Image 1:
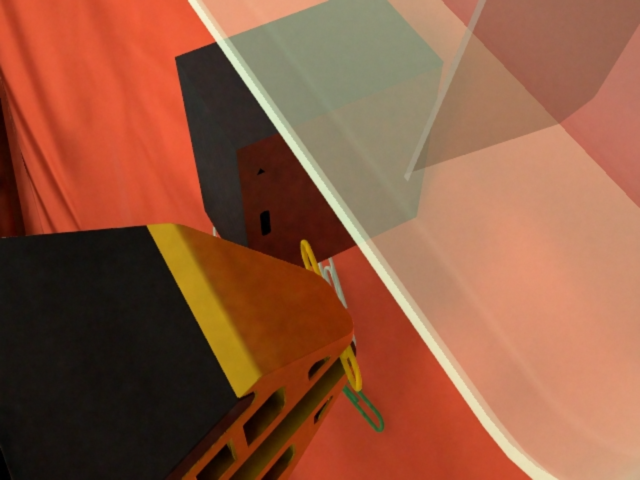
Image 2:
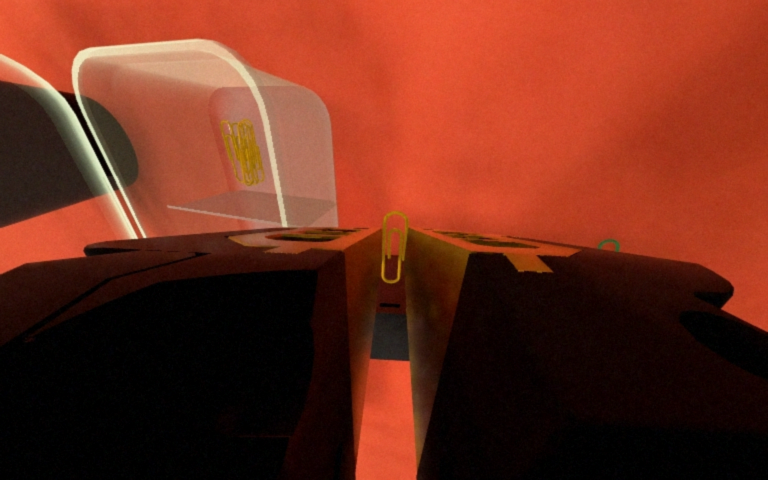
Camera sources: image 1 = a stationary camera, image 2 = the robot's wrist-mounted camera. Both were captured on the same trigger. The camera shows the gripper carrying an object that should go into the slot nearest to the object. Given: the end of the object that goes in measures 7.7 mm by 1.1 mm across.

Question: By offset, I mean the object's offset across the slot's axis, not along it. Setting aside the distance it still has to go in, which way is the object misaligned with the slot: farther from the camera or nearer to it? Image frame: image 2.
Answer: Farther
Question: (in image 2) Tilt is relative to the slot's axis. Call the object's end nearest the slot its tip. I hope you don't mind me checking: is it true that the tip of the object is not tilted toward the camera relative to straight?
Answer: Yes
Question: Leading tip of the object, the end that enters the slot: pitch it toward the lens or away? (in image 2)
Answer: Toward the lens
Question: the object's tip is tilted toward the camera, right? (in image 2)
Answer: no
